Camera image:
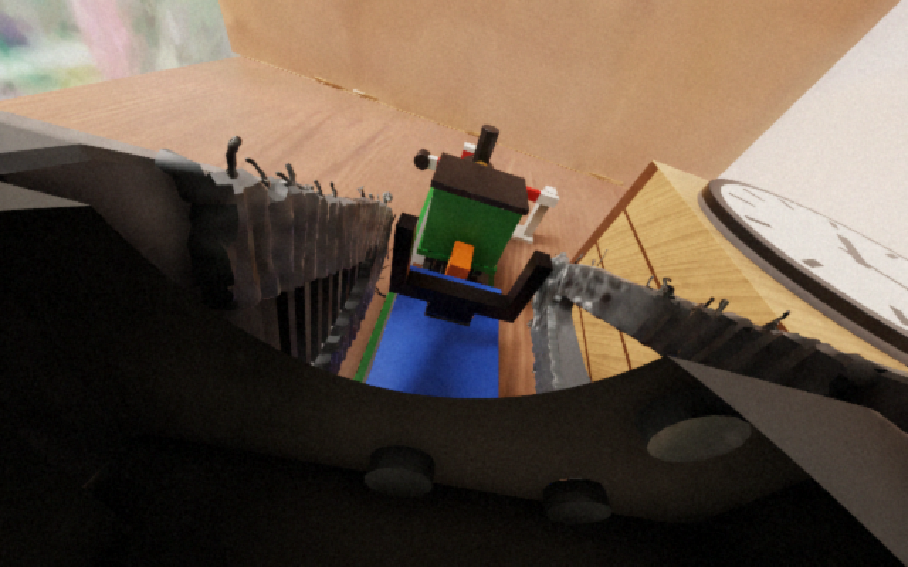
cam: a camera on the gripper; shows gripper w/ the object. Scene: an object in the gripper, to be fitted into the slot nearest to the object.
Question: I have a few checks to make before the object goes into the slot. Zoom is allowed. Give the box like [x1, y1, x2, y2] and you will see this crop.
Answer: [350, 210, 560, 420]
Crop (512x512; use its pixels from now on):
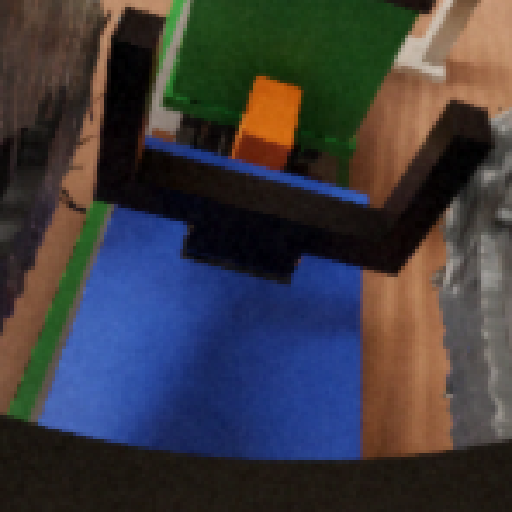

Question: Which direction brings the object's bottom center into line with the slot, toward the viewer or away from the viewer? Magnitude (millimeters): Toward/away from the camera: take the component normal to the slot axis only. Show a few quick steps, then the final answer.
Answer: Bottom at [239, 251], slot at [239, 248]
Gap along the axis ≈ 14.6 mm
Pushed straight in, it lands at [221, 292]
Its miss has a component of 46.6 px toward the viewer
Scale that way ≈ 3.95 px/mm
Offset = 46.6 / 3.95 = 11.8 mm
Final answer: 11.8 mm away

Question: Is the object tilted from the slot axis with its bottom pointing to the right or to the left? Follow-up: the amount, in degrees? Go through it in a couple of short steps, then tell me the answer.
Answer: Bottom at [239, 251]
30 mm back along its center line: [284, 140]
If it were straight, that would be at [285, 140]
The difference has a component of 2.0 px to the left
At about 6.58 px/mm, that's 2.0 / 6.58 = 0.3 mm
Its top leans asin(0.3 / 30) = 1° that way, so its bottom points to the right
Final answer: 1° right

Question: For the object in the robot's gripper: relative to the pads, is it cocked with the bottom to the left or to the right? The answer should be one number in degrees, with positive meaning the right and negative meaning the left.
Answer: 1
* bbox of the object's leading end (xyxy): [184, 223, 290, 280]
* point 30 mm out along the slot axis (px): [278, 155]
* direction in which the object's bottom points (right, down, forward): [-0.24, 0.64, 0.72]
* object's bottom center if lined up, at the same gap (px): [256, 207]
